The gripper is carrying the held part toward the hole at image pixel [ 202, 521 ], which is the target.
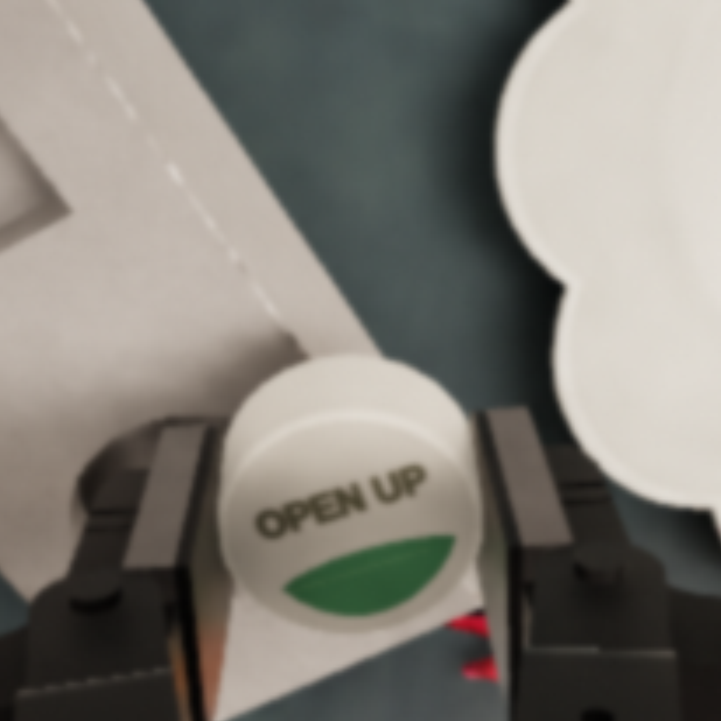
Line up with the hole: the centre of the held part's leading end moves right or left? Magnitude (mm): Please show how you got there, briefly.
Leading end at (349, 467), hole at (202, 521)
Gap along the axis ≈ 18.0 mm
Pushed straight in, it lands at (346, 385)
Its miss has a component of 139.5 px right
Scale that way ≈ 7.29 px/mm
Offset = 139.5 / 7.29 = 19.1 mm
Answer: Left, 19.1 mm

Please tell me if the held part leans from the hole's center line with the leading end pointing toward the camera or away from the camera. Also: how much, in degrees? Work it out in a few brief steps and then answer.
If it were straight, the held part would be seen about 38° from end-on
It's seen about 31° from end-on
Its tail end leans 38 - 31 = 7° toward the camera, so its leading end points away from the camera
Answer: Away, 7°

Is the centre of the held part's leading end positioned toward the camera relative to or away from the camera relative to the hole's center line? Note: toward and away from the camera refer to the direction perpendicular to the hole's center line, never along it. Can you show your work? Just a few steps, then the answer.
Leading end at (349, 467), hole at (202, 521)
Gap along the axis ≈ 18.0 mm
Pushed straight in, it lands at (346, 385)
Its miss has a component of 138.5 px toward the camera
Scale that way ≈ 5.8 px/mm
Offset = 138.5 / 5.8 = 23.9 mm
Answer: Toward

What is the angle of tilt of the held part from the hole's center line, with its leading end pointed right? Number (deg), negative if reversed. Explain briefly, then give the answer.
Leading end at (349, 467)
10 mm back along its center line: (350, 511)
If it were straight, that would be at (352, 520)
The difference has a component of 1.8 px left
At about 8.49 px/mm, that's 1.8 / 8.49 = 0.2 mm
Its tail end leans asin(0.2 / 10) = 1° that way, so its leading end points right
Answer: 1

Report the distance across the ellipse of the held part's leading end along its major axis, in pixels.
255 px

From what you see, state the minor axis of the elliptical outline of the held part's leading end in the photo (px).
218 px

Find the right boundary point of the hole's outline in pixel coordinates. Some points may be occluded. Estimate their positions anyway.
(333, 523)

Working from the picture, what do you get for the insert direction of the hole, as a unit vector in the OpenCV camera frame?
[-0.06, -0.53, 0.84]

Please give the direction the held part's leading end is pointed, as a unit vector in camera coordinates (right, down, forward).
[-0.05, -0.43, 0.90]

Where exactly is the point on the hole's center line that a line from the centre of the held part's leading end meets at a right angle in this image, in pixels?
(194, 609)
